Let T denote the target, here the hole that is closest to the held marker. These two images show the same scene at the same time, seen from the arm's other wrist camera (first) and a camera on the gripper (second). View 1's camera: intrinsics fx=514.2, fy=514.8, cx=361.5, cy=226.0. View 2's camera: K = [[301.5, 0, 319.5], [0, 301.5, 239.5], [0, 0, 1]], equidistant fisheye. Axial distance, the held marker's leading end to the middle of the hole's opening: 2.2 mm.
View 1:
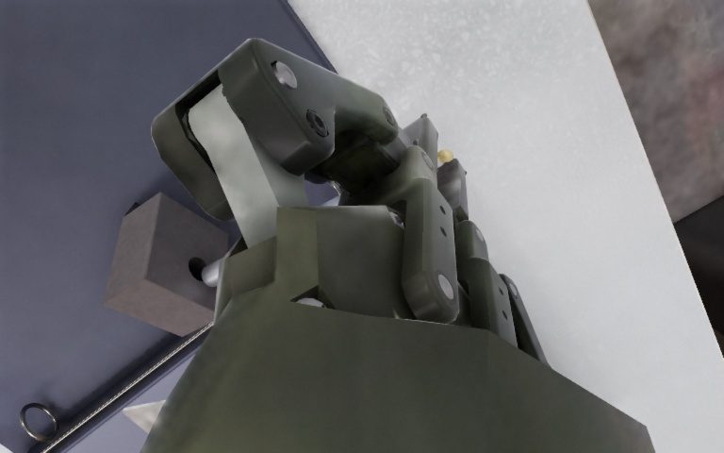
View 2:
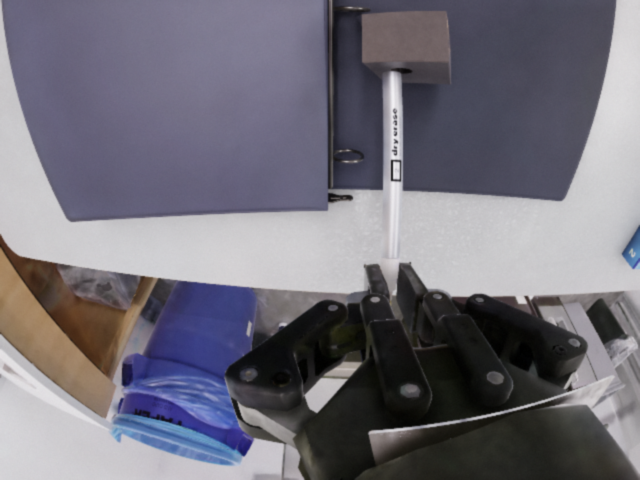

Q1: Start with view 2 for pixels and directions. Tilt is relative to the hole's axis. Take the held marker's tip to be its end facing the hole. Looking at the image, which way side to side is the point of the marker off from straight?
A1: Left
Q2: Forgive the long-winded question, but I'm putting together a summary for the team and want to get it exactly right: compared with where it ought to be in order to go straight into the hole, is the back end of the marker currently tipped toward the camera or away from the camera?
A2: Toward
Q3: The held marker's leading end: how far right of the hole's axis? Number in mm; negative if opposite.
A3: -5
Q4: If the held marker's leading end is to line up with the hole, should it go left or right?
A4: right
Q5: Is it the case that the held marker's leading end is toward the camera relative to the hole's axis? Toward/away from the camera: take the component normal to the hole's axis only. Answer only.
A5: yes
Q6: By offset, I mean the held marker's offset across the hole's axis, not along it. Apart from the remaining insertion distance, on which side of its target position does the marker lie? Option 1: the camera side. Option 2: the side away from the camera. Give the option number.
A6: 1
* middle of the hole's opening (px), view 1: (199, 269)
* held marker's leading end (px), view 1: (209, 277)
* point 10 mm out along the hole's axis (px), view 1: (214, 260)
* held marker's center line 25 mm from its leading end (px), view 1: (245, 258)
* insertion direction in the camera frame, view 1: [-0.82, 0.43, 0.39]
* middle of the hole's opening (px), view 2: (401, 70)
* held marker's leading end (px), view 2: (391, 73)
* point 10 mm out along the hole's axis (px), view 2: (401, 88)
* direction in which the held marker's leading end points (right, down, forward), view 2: [0.00, -0.98, -0.20]
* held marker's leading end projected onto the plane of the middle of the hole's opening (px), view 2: (391, 69)
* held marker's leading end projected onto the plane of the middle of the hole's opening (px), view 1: (206, 278)
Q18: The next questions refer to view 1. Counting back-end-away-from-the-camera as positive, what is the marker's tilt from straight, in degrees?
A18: -6 degrees
